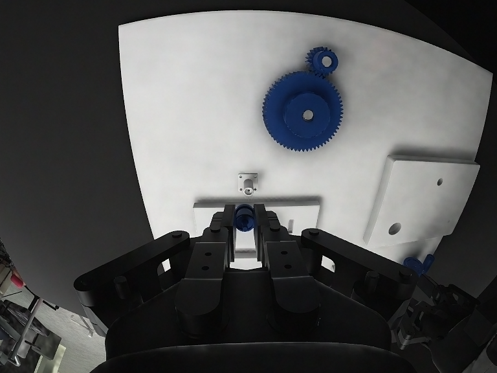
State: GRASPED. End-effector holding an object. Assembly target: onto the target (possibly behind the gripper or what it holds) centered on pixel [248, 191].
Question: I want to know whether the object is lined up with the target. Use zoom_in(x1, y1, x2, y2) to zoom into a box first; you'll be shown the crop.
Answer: zoom_in(210, 170, 310, 270)
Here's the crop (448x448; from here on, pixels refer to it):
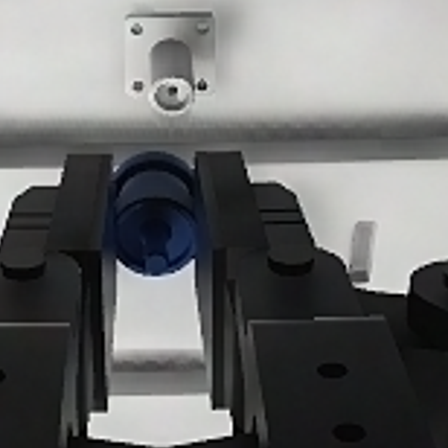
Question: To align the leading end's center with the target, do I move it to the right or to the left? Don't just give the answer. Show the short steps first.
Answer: Leading end at (154, 191), target at (172, 96)
Gap along the axis ≈ 28.0 mm
Pushed straight on, it lands at (151, 101)
Its miss has a component of 21.0 px to the left
Scale that way ≈ 5.55 px/mm
Offset = 21.0 / 5.55 = 3.8 mm
So: Right
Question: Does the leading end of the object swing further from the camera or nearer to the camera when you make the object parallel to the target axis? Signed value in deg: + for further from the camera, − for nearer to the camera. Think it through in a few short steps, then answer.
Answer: If it were straight, the object would be seen about 36° from end-on
It's seen about 27° from end-on
Its rear end leans 36 - 27 = 9° nearer to the camera, so its leading end points further from the camera
So: -9
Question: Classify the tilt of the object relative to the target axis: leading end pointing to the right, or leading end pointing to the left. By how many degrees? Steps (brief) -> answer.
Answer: Leading end at (154, 191)
20 mm back along its center line: (155, 255)
If it were straight, that would be at (156, 272)
The difference has a component of 0.0 px to the left
At about 7.05 px/mm, that's 0.0 / 7.05 = 0.0 mm
Its rear end leans asin(0.0 / 20) = 0° that way
So: 0°
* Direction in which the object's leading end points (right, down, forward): [-0.02, -0.35, 0.94]
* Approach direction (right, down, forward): [-0.03, -0.49, 0.87]
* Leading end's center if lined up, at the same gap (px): (178, 186)
